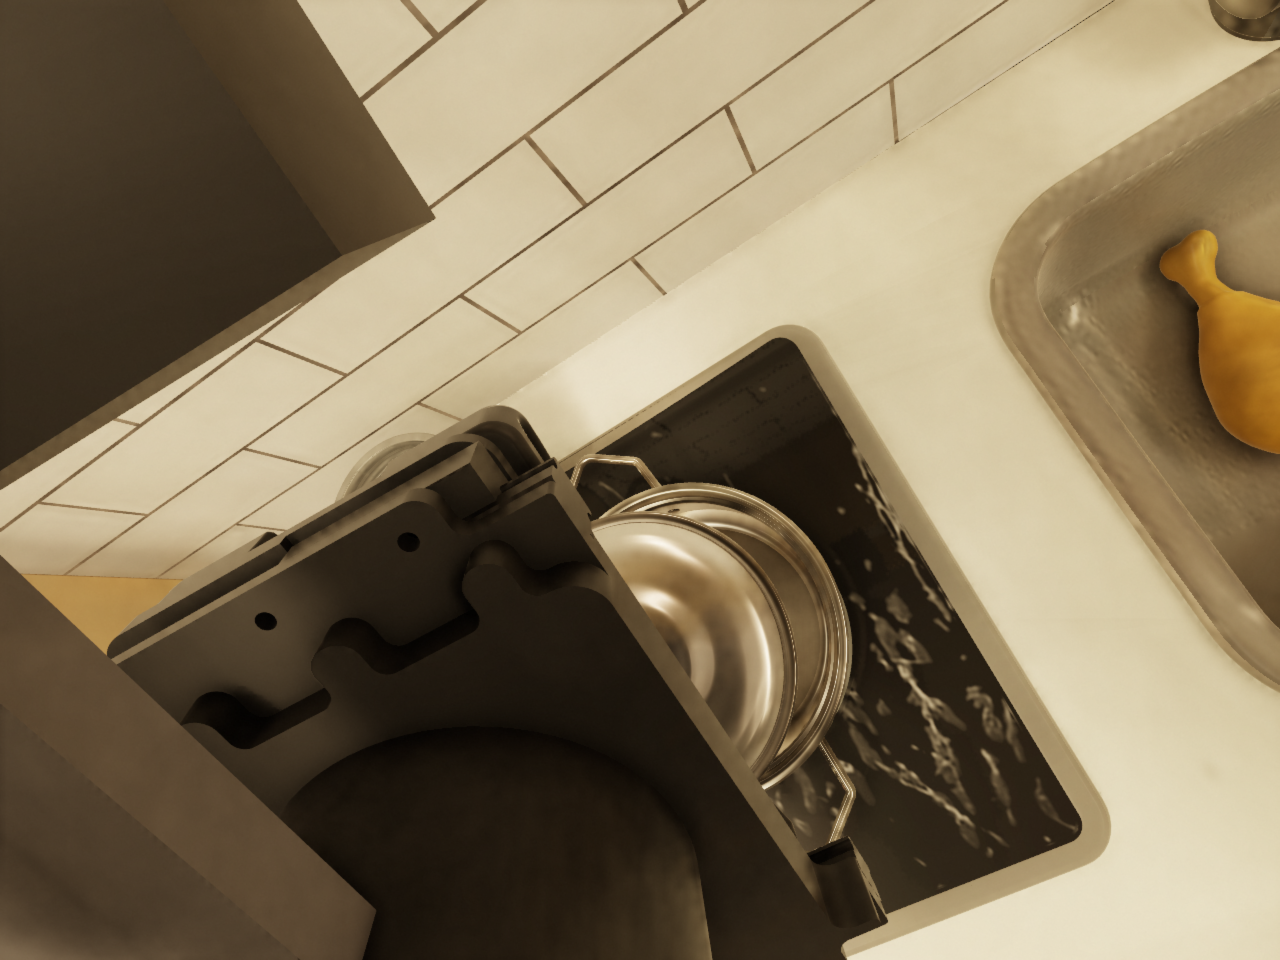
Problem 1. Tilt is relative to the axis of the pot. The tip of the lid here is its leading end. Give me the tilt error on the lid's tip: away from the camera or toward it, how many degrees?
Away from the camera, 7°
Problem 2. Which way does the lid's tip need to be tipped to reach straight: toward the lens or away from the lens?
Toward the lens, by 7°.
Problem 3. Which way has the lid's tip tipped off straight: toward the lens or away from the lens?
Away from the lens, by 7°.
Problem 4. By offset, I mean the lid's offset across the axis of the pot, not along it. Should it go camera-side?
Yes.
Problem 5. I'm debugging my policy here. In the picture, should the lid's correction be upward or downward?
Upward
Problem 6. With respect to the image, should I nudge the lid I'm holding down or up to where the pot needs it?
up
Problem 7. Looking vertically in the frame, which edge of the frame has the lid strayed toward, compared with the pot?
The bottom edge
